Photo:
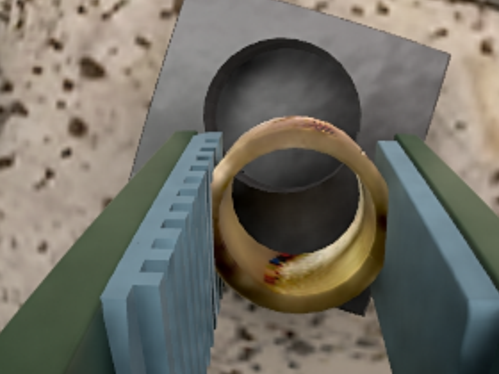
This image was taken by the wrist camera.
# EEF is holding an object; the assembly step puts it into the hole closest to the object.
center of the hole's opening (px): [281, 115]
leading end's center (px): [295, 195]
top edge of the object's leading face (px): [295, 114]
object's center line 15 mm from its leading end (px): [297, 220]
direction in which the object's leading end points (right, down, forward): [0.01, -0.26, 0.97]

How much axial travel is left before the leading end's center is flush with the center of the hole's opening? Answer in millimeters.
Can't tell exactly from nearly end-on: roughly 2 to 13 mm. A look from the side would settle it.
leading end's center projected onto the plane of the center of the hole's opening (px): [298, 191]

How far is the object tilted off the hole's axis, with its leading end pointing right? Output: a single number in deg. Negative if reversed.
-5

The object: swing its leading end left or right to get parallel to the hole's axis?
right

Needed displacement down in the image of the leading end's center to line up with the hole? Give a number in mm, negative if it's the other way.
-13.3

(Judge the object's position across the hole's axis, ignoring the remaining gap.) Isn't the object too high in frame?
No

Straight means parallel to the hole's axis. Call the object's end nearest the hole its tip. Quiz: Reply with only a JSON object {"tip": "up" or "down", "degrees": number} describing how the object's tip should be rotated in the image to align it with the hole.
{"tip": "down", "degrees": 8}

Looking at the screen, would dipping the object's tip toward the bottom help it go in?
Yes

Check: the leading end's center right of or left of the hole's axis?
right

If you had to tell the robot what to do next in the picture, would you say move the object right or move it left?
I'd say move it left.
